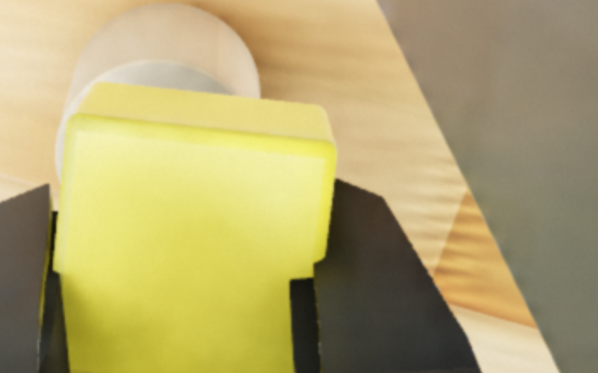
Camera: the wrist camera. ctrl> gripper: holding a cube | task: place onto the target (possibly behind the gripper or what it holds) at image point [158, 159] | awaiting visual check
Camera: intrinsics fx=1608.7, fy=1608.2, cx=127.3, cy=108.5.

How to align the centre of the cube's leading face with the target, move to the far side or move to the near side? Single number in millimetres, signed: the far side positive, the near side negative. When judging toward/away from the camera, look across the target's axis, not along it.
1.7
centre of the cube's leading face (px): [196, 208]
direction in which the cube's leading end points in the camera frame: [0.08, -0.15, 0.98]
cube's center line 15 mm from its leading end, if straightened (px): [194, 258]
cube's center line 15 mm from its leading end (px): [192, 236]
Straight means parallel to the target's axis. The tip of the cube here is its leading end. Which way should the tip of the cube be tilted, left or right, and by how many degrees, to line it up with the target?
Left, 2 degrees
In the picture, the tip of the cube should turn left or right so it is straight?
left
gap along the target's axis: 20.3 mm
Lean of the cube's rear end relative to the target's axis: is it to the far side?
no
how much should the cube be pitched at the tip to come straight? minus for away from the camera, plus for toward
+10°
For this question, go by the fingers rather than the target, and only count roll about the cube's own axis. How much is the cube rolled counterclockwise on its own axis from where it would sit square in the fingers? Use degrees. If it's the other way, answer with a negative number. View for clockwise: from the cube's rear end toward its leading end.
-10
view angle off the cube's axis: 13°
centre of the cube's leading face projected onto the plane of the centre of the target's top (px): [199, 151]
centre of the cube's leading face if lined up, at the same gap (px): [151, 217]
